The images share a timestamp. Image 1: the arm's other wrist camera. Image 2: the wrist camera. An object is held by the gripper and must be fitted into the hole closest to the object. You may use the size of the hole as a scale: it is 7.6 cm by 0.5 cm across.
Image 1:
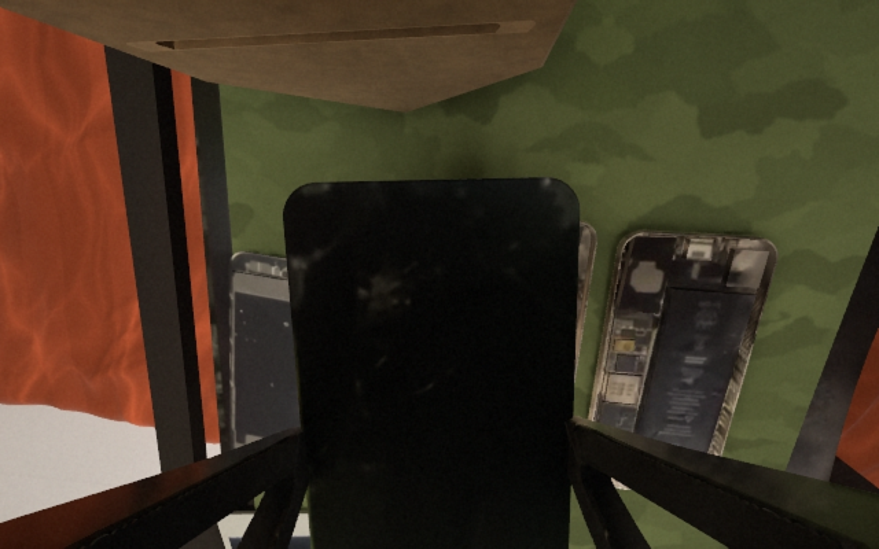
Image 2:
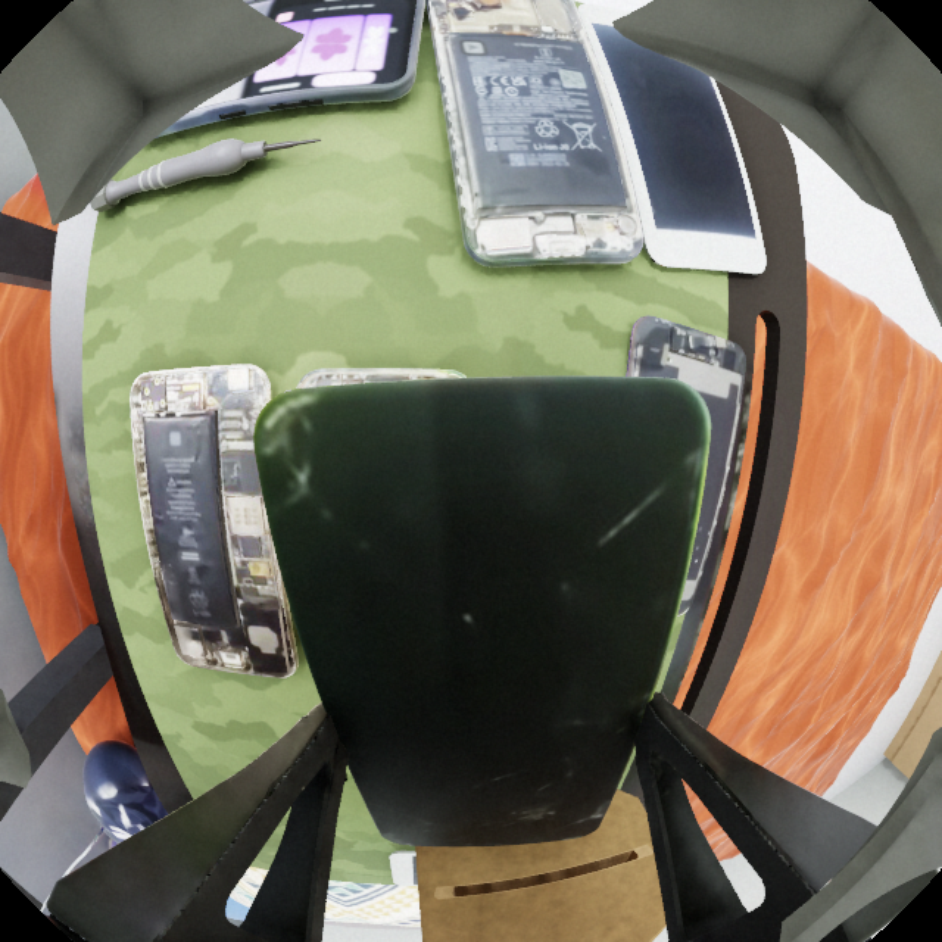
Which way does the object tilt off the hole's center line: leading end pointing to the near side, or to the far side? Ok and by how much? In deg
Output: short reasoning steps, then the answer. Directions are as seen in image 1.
If it were straight, the object would be seen about 90° from end-on
It's seen about 84° from end-on
Its back end leans 90 - 84 = 6° to the near side, so its leading end points to the far side
So: 6 degrees to the far side
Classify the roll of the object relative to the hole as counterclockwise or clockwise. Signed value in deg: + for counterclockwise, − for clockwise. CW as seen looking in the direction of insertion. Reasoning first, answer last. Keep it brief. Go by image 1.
Across its leading end, its midline runs from x=297, y=182 to x=564, y=176
Matched to the hole, that would run from x=304, y=184 to x=569, y=174
So it's rolled about 7° clockwise
So: -7
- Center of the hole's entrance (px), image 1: x=321, y=37
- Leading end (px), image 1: x=431, y=179
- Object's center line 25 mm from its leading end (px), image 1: x=433, y=279
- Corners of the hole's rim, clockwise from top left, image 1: x=151, y=41, x=499, y=22, x=498, y=32, x=170, y=49
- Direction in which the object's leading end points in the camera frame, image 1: [-0.02, -0.99, -0.15]
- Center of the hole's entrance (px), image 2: x=549, y=877
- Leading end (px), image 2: x=490, y=843
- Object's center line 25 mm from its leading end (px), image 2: x=490, y=816
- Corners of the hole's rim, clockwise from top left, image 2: x=452, y=886, x=635, y=849, x=639, y=857, x=453, y=897
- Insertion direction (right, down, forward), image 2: [0.02, 0.98, 0.21]
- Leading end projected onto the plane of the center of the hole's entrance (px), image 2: x=489, y=873
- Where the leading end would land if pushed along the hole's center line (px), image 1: x=429, y=44
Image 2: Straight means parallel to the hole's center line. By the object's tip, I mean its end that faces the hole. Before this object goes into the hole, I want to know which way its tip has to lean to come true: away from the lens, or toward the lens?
Toward the lens
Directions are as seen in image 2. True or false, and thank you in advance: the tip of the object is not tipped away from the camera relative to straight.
False
